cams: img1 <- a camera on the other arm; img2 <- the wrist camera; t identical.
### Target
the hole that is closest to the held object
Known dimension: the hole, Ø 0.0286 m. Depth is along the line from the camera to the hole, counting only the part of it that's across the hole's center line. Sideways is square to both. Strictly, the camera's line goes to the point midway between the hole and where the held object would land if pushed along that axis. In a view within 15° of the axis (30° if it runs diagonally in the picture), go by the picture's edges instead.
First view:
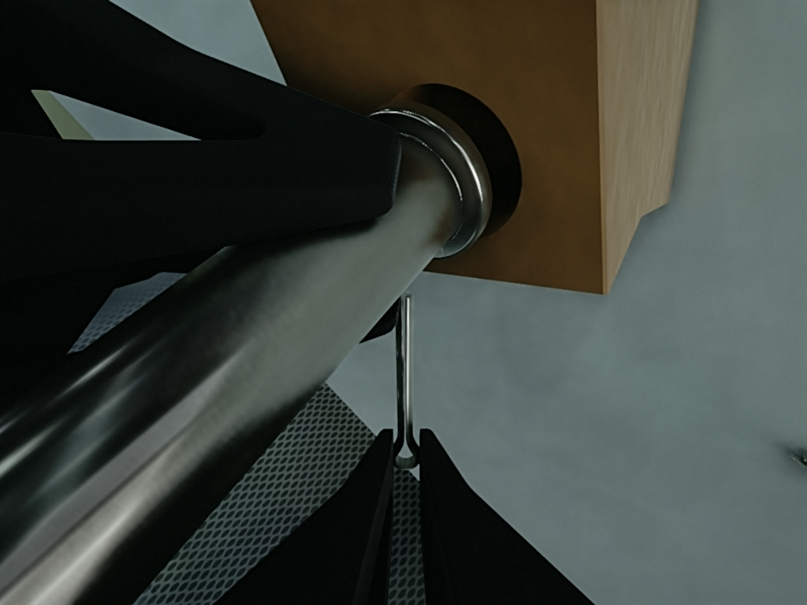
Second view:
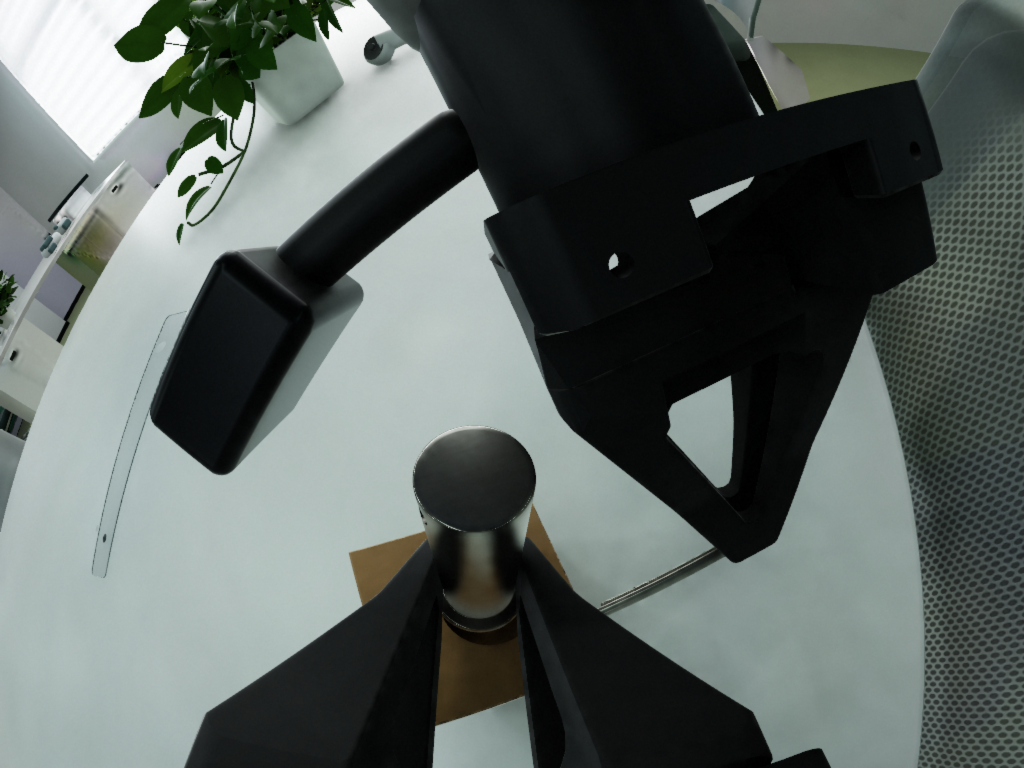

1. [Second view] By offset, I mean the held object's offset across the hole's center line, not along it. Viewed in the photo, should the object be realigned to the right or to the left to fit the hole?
Right
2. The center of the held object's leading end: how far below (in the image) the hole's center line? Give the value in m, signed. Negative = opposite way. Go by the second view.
0.000
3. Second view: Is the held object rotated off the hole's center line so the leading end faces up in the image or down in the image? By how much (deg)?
0°
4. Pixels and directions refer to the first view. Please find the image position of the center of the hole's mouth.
(442, 171)
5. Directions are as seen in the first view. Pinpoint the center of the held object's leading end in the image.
(419, 182)
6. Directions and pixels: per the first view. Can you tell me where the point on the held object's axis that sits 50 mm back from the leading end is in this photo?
(139, 441)
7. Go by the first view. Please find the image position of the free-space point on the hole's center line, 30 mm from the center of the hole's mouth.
(333, 275)
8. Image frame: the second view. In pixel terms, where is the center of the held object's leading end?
(479, 588)
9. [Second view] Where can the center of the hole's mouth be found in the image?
(488, 597)
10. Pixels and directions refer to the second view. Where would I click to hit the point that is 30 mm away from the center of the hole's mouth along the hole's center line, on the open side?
(489, 565)
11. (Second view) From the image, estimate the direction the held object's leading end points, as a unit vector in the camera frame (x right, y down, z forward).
[-0.05, 0.64, 0.76]
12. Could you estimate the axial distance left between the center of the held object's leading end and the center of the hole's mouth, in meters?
0.008 m
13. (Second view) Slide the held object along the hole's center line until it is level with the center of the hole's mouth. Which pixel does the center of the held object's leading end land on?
(479, 595)
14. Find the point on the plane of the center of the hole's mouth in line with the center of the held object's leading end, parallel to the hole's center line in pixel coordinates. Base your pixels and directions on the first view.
(445, 159)
